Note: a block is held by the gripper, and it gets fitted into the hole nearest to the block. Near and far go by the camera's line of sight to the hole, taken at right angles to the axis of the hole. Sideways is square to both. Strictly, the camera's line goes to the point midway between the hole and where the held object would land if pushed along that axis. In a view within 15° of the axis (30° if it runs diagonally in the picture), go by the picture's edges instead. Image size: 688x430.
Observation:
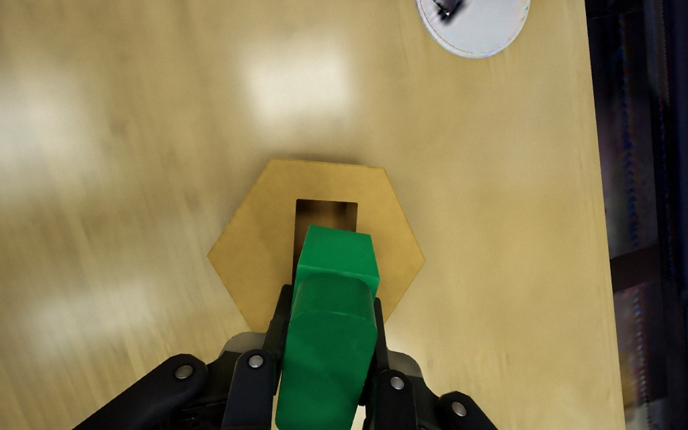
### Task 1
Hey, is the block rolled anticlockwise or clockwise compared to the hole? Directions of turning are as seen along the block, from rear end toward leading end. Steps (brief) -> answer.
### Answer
Across its leading end, its midline runs from (300, 278) to (358, 287)
Matched to the hole, that would run from (300, 280) to (359, 285)
So it's rolled about 5° clockwise
Answer: clockwise
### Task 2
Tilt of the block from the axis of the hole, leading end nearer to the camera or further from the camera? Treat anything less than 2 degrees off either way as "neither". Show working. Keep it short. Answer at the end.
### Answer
Leading end at (329, 282)
50 mm back along its center line: (323, 363)
If it were straight, that would be at (347, 330)
The difference has a component of 23.8 px further from the camera
At about 2.56 px/mm, that's 23.8 / 2.56 = 9.3 mm
Its rear end leans asin(9.3 / 50) = 11° that way, so its leading end points nearer to the camera
Answer: nearer
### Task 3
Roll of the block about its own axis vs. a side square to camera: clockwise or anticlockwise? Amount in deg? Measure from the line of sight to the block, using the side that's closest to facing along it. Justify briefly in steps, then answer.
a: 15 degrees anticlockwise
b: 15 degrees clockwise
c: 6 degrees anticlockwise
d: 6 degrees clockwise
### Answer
Across its leading end, its midline runs from (300, 278) to (358, 287)
Square to the camera, that would run from (300, 280) to (359, 284)
So it's rolled about 6° clockwise
Answer: d
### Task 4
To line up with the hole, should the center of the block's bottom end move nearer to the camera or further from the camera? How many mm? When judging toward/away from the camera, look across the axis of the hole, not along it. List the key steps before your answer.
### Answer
Leading end at (329, 282), hole at (324, 258)
Gap along the axis ≈ 13.5 mm
Pushed straight in, it lands at (327, 274)
Its miss has a component of 15.9 px further from the camera
Scale that way ≈ 1.68 px/mm
Offset = 15.9 / 1.68 = 9.5 mm
Answer: 9.5 mm nearer
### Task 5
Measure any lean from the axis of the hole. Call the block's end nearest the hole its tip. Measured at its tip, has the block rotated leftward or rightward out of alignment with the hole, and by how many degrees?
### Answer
Rightward, 14°
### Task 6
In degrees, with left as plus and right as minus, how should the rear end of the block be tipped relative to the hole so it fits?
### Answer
-14°
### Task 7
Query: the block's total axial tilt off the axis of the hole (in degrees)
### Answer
18
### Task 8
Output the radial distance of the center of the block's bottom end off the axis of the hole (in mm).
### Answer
9.7
